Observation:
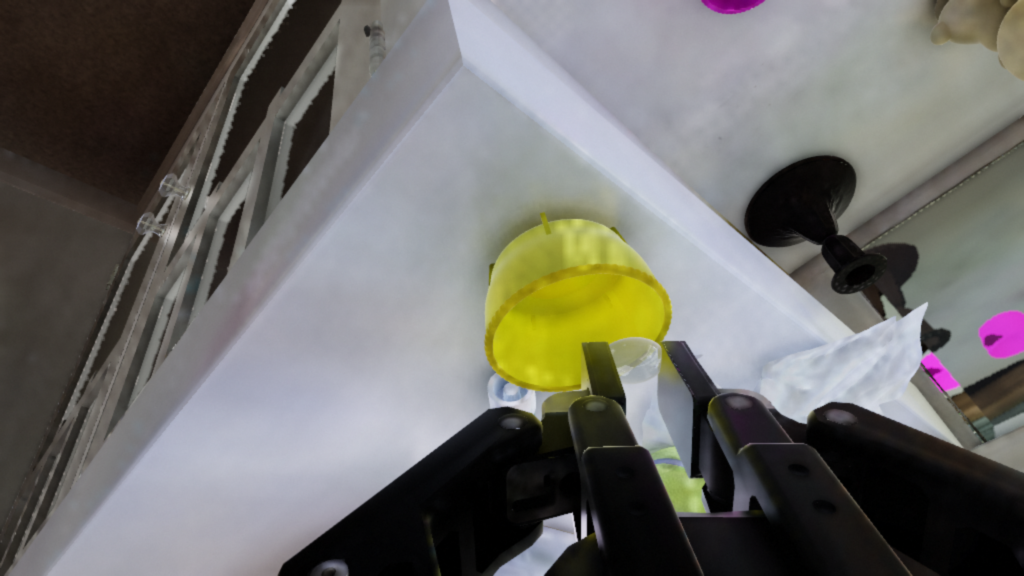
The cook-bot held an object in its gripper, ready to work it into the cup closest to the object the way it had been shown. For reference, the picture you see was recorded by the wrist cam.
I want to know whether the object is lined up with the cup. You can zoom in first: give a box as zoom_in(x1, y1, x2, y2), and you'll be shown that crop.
zoom_in(380, 110, 800, 530)
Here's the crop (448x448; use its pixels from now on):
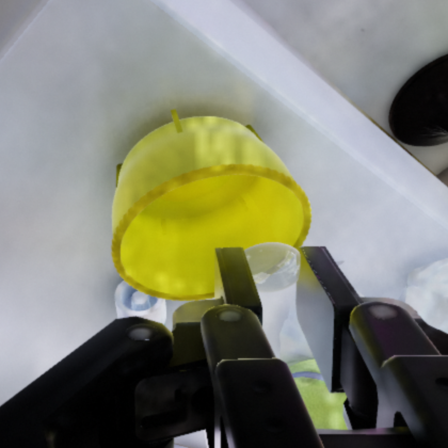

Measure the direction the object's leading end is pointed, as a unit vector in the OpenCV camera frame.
[0.00, -0.76, 0.65]

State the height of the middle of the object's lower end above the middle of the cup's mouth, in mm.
11.0

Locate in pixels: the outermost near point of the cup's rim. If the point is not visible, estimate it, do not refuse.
(189, 183)

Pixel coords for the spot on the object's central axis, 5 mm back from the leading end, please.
(269, 274)

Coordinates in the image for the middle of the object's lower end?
(267, 259)

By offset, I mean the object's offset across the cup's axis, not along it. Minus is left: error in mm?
12.8 mm

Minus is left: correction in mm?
-12.8 mm

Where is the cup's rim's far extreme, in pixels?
(232, 290)

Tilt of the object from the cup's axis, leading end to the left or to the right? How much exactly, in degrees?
10 degrees right

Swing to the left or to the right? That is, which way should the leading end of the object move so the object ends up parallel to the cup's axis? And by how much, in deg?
10 degrees left

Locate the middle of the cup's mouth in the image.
(213, 242)

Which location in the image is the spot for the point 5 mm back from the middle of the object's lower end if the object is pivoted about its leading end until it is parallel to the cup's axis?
(272, 273)
